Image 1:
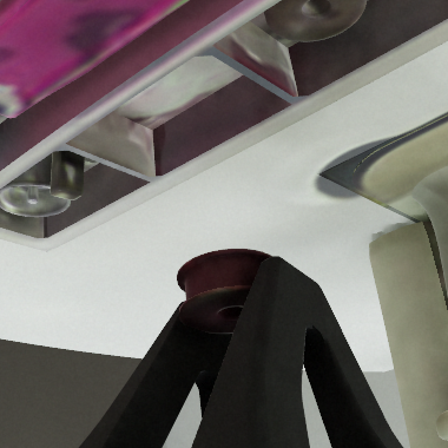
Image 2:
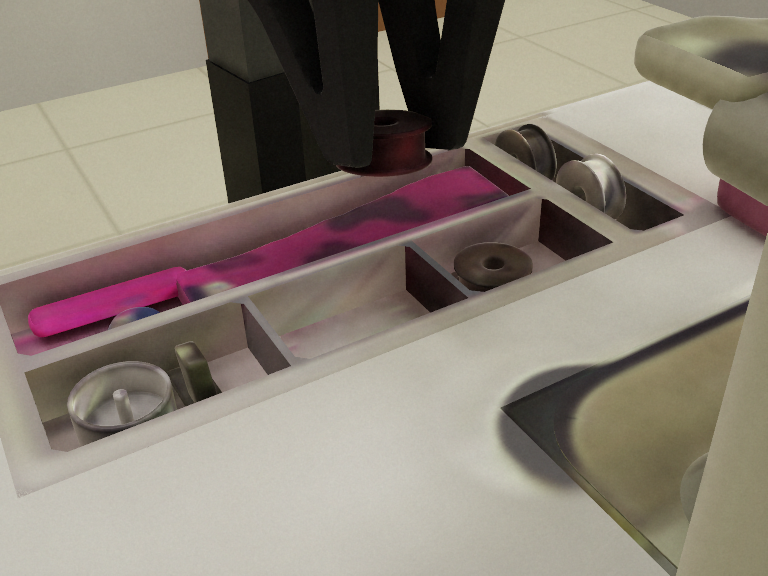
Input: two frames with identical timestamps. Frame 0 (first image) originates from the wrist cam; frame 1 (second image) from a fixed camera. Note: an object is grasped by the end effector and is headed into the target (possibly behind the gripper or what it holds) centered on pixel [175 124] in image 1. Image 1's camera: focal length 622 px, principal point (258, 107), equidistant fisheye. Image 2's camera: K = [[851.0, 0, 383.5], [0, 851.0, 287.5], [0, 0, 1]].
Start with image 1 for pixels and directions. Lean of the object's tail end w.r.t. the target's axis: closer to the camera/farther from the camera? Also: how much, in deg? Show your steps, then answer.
If it were straight, the object would be seen about 72° from end-on
It's seen about 63° from end-on
Its tail end leans 72 - 63 = 9° closer to the camera, so its leading end points farther from the camera
Answer: 9° closer
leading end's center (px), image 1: (229, 274)
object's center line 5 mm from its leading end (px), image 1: (231, 297)
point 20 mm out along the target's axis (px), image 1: (183, 205)
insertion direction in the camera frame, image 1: [-0.14, -0.83, 0.54]
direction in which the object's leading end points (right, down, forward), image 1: [-0.12, -0.73, 0.67]
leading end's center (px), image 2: (383, 161)
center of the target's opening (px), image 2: (357, 297)
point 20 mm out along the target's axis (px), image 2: (352, 224)
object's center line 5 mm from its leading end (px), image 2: (383, 138)
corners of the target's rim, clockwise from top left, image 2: (247, 296), (405, 242), (469, 298), (299, 363)
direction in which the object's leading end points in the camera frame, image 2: [0.03, 0.90, 0.43]
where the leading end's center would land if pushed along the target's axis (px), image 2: (388, 299)
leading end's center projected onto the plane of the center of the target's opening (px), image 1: (209, 120)
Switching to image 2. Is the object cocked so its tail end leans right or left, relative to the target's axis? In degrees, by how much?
1° right
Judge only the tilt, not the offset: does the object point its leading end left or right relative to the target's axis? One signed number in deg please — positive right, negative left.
-1
